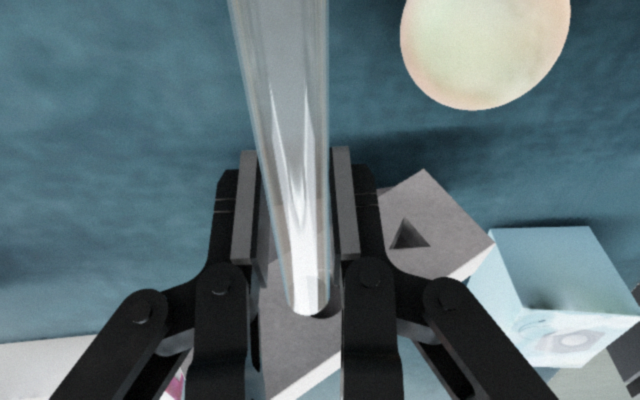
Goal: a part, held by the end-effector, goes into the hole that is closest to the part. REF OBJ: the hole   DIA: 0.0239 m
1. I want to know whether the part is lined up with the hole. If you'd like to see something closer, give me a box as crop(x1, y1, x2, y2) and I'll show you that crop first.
crop(220, 160, 420, 360)
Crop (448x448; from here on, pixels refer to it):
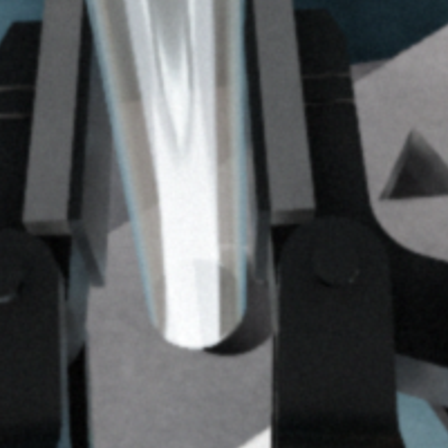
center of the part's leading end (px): (196, 301)
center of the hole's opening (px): (228, 298)
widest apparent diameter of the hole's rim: 113 px
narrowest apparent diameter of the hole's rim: 110 px
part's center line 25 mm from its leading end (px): (190, 241)
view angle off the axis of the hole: 17°
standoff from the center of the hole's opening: 0.78 cm
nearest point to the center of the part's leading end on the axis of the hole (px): (225, 287)
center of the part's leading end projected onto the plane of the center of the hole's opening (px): (200, 312)
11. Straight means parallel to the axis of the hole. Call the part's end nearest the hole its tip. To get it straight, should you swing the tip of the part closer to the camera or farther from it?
farther
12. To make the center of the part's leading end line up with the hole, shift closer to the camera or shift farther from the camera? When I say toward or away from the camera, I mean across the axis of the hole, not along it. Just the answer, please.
farther
